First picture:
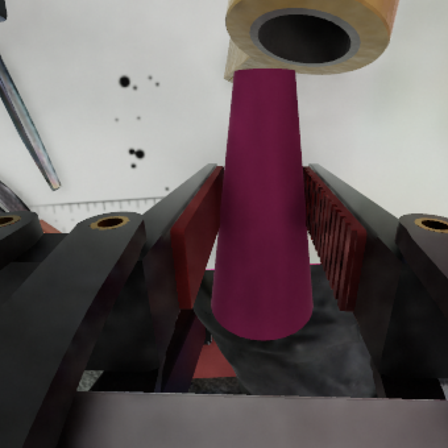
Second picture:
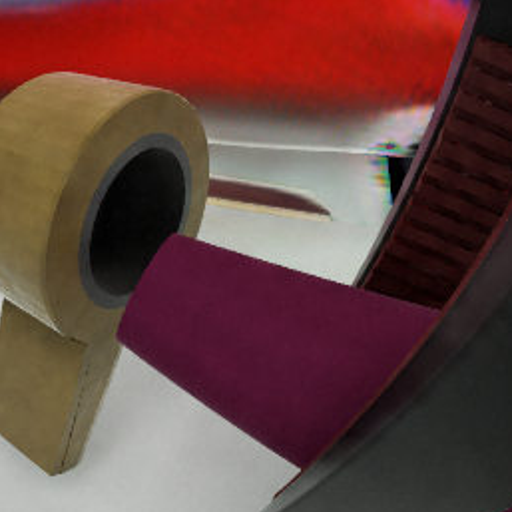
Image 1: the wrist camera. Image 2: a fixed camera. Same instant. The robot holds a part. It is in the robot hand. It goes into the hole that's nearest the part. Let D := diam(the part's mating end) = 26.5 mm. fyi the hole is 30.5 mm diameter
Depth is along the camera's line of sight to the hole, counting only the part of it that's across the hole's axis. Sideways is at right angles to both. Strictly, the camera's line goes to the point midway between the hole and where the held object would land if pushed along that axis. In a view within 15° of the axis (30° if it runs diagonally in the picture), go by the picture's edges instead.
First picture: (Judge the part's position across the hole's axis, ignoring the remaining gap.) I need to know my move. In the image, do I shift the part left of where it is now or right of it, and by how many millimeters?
Right of it, 11 mm
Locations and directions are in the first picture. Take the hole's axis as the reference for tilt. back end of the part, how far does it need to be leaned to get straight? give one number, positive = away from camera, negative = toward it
-16°
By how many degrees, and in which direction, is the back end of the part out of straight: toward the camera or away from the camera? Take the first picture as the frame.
16°, away from the camera
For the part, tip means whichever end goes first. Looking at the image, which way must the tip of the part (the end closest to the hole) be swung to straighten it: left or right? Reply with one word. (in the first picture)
right
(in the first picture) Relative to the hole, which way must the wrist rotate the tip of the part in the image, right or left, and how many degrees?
Right, 10 degrees
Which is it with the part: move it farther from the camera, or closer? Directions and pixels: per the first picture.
Move it closer to the camera, 4 mm.
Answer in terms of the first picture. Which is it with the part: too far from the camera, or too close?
Too far from the camera, 4 mm.
